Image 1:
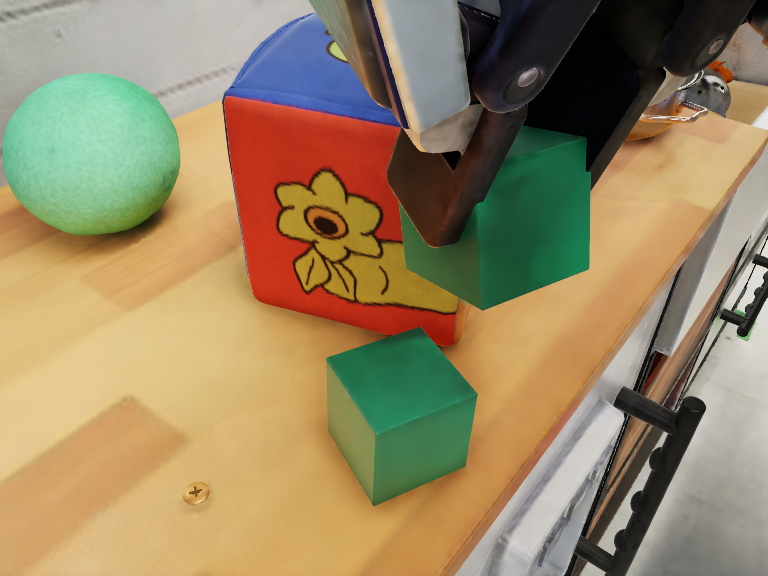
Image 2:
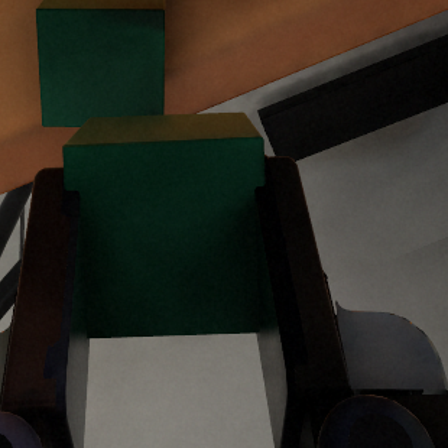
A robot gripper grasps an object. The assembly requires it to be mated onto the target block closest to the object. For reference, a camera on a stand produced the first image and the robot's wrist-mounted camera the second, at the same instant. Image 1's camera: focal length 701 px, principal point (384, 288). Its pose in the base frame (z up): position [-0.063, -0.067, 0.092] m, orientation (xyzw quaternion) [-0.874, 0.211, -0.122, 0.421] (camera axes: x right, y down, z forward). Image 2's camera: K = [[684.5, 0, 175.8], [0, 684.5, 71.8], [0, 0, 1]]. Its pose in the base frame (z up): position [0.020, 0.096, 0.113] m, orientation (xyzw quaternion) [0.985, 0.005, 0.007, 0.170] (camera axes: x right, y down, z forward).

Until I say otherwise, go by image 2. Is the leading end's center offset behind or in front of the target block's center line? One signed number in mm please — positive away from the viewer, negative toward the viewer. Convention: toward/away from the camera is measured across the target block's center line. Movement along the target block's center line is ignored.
9.3
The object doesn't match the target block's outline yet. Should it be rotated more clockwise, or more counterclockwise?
It should be rotated more clockwise.
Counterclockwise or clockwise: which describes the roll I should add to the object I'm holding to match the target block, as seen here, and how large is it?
Clockwise, 3°.
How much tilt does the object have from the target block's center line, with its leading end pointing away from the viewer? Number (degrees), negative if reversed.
15
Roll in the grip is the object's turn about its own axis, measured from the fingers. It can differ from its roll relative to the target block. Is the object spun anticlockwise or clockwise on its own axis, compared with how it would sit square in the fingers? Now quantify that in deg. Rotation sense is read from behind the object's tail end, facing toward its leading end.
0°
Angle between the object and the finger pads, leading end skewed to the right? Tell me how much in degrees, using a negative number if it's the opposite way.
2
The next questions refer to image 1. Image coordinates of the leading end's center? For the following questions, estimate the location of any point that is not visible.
(494, 269)
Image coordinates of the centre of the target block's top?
(400, 374)
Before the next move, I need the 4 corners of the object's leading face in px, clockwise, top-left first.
(404, 269), (504, 235), (590, 269), (482, 312)
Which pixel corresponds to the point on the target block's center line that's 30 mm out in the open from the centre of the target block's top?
(406, 282)
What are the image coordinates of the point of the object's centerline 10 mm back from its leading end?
(492, 227)
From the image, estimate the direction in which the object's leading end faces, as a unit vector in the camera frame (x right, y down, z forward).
[0.11, 0.90, 0.42]
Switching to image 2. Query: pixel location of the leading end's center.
(169, 191)
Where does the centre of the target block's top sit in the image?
(101, 70)
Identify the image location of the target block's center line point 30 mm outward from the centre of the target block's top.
(87, 122)
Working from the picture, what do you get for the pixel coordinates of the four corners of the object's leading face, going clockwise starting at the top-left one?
(88, 117), (245, 111), (250, 264), (95, 270)
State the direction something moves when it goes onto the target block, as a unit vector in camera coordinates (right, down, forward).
[-0.01, -0.33, 0.94]
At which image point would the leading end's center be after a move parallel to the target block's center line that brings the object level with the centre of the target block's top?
(169, 115)
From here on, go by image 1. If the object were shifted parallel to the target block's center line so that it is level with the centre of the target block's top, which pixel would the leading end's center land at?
(475, 383)
